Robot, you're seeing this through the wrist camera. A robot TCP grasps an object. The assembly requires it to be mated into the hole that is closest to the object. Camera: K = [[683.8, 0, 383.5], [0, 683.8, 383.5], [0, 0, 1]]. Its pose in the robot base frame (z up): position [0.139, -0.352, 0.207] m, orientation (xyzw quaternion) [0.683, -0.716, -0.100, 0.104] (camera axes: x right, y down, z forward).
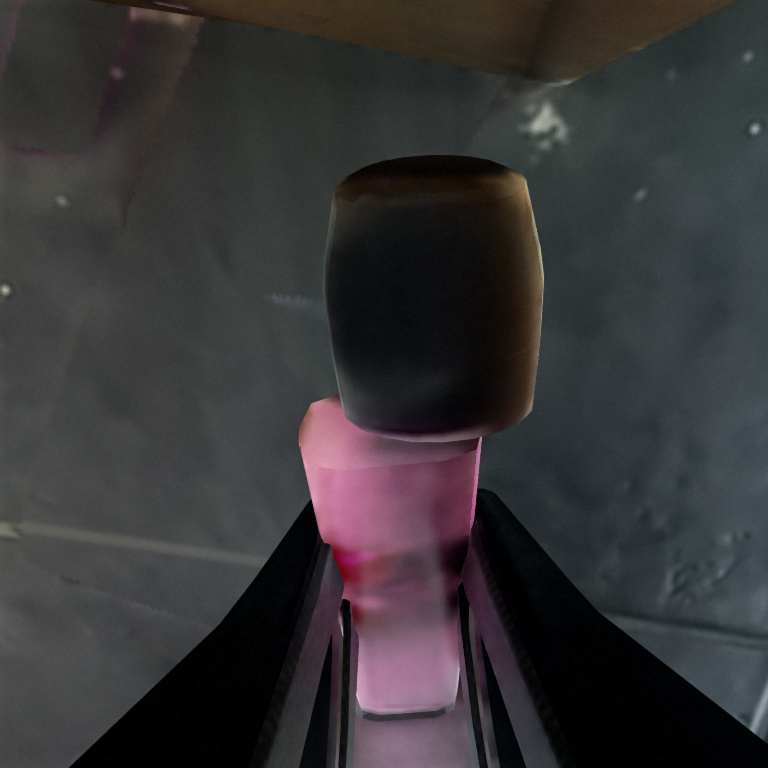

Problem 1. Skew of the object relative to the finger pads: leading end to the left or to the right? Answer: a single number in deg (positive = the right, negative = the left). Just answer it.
0
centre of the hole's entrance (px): [403, 687]
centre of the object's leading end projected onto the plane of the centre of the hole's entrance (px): [406, 687]
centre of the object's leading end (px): [406, 685]
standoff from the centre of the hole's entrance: 1.1 mm

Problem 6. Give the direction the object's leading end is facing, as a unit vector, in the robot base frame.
[-0.85, -0.02, -0.52]

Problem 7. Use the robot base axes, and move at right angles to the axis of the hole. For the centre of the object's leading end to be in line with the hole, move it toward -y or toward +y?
+y
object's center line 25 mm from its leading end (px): [403, 636]
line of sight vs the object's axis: 18 deg
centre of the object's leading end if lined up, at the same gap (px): [403, 685]

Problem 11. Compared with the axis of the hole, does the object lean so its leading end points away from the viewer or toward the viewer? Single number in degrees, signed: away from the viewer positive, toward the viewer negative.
+4

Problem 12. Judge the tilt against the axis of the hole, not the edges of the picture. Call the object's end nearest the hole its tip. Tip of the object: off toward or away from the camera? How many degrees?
Away, 4°
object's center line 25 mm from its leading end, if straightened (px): [404, 627]

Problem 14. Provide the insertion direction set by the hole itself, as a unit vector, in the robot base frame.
[-0.89, 0.00, -0.46]
